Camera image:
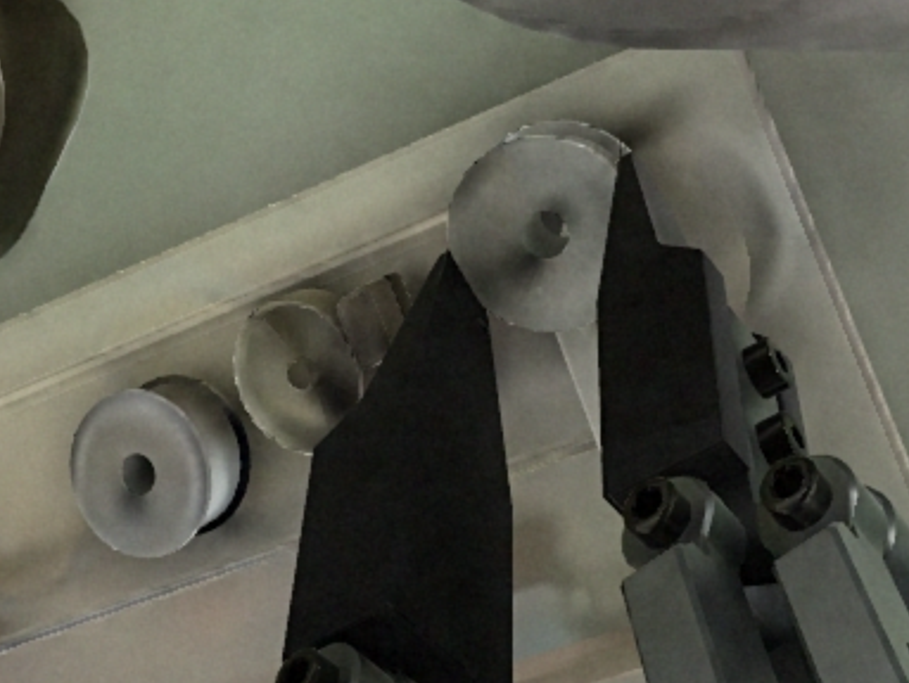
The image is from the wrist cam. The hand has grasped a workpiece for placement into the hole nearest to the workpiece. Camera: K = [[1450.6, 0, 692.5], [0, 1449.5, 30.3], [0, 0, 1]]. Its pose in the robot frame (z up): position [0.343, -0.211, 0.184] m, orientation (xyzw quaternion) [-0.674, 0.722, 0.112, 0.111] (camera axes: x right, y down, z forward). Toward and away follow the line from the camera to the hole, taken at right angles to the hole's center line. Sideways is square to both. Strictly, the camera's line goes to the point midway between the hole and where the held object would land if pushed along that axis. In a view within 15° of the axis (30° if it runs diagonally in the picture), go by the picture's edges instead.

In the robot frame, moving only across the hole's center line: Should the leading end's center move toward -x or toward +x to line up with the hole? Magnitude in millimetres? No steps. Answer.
-x, 8 mm
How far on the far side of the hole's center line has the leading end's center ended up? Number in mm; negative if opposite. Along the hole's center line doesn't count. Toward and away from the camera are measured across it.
7
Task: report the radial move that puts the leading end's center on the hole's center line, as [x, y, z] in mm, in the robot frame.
[-8.2, -10.5, 0.0]
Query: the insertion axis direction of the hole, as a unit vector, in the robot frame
[0.00, 0.00, -1.00]
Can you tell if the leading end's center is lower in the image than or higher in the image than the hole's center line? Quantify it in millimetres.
higher, 11 mm
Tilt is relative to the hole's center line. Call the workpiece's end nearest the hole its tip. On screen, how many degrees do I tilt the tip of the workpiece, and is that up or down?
11°, down
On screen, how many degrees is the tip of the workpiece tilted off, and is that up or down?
11°, up
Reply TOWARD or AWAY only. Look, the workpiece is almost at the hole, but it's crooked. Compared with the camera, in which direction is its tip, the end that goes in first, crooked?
AWAY
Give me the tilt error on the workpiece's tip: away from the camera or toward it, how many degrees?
Away from the camera, 6°
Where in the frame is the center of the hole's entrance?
(651, 268)
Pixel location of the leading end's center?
(563, 213)
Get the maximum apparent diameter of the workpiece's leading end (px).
192 px
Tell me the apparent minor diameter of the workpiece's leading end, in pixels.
180 px
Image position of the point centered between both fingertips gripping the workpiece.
(545, 211)
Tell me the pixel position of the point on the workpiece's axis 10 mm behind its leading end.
(545, 234)
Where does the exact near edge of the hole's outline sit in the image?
(742, 232)
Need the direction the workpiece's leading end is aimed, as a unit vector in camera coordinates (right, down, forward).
[0.14, -0.14, 0.98]
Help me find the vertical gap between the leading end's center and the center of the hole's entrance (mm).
4 mm
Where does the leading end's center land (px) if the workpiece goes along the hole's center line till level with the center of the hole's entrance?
(574, 209)
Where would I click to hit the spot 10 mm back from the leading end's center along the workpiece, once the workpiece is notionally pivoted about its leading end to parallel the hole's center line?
(532, 223)
